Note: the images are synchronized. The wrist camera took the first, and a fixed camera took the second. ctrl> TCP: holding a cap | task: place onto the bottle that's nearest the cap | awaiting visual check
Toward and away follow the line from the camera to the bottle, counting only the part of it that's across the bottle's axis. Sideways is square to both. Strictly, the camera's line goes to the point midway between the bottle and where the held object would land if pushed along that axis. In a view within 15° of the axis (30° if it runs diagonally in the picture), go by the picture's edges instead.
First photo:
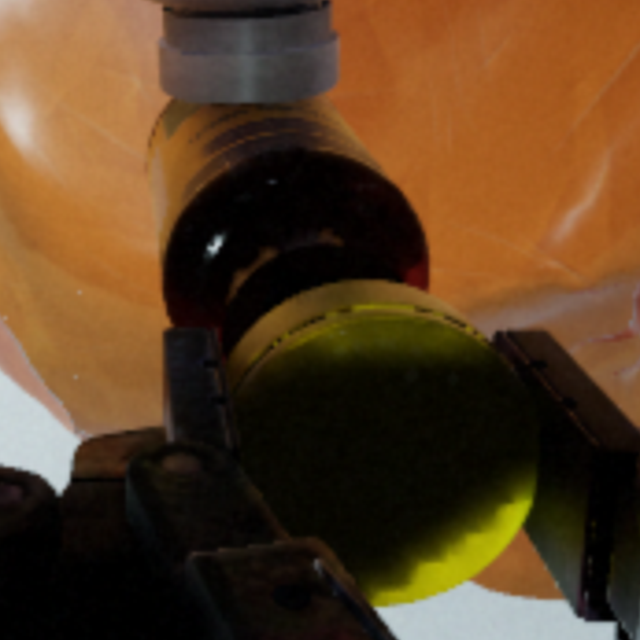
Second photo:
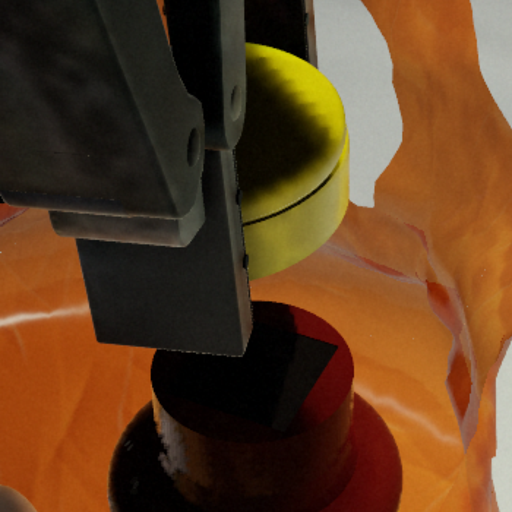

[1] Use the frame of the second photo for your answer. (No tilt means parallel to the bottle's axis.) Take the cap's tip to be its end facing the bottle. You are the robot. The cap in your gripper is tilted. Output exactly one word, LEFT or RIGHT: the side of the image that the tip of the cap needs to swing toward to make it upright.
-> LEFT
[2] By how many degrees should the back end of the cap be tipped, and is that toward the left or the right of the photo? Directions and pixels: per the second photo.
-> 4°, toward the right.
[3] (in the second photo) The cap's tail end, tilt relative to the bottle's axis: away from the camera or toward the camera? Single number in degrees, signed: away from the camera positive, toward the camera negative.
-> 1
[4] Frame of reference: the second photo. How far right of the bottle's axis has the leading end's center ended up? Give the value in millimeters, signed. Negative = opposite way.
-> -4.8
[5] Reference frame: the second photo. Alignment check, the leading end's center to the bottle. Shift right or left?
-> Right
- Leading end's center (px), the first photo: [358, 418]
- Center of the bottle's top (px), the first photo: [319, 335]
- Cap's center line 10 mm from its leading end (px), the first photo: [374, 453]
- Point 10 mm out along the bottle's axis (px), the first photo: [330, 362]
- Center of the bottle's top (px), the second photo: [252, 368]
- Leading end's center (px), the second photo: [213, 196]
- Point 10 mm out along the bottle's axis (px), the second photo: [251, 323]
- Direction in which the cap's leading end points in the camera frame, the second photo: [0.01, 0.74, 0.68]
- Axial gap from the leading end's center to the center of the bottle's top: 36.0 mm
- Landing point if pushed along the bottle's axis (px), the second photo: [222, 369]
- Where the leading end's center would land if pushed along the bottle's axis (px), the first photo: [313, 309]
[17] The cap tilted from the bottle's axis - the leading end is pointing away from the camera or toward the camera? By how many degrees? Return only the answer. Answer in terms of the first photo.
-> 4 degrees away
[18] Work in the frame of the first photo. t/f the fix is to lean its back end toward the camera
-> false
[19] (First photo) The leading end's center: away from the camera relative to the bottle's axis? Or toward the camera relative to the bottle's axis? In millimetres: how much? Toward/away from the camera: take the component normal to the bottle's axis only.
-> 4.8 mm toward
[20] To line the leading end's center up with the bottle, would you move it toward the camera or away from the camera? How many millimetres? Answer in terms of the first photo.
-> 4.8 mm away
